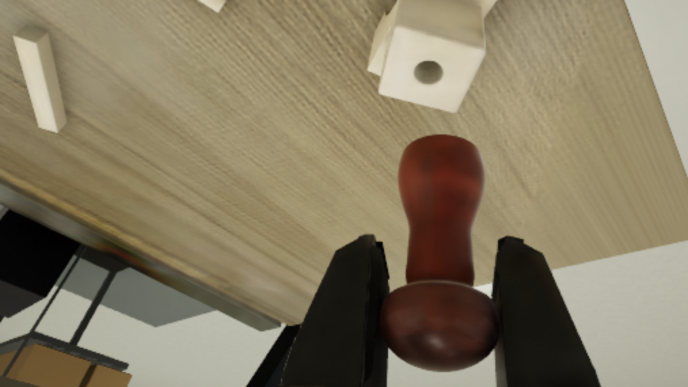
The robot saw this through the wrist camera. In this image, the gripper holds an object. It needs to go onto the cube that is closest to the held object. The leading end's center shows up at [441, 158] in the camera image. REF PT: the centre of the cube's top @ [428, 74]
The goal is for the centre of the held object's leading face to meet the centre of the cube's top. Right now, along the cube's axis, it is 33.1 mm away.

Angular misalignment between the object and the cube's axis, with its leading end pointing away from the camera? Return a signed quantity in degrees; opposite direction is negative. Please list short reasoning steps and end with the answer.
Leading end at [441, 158]
50 mm back along its center line: [438, 335]
If it were straight, that would be at [437, 328]
The difference has a component of 8.6 px away from the camera
At about 1.72 px/mm, that's 8.6 / 1.72 = 5.0 mm
Its tail end leans asin(5.0 / 50) = 6° that way, so its leading end points towards the camera
Final answer: -6

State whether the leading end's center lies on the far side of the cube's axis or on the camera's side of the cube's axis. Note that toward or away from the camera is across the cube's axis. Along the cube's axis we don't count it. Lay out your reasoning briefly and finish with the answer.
Leading end at [441, 158], cube at [428, 74]
Gap along the axis ≈ 33.1 mm
Pushed straight on, it lands at [443, 87]
Its miss has a component of 12.4 px away from the camera
Scale that way ≈ 2.35 px/mm
Offset = 12.4 / 2.35 = 5.3 mm
Final answer: far side

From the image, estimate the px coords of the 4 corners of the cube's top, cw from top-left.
[395, 26], [488, 51], [456, 115], [375, 94]

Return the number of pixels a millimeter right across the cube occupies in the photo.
3.0

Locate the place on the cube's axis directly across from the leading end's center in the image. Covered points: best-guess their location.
[424, 145]
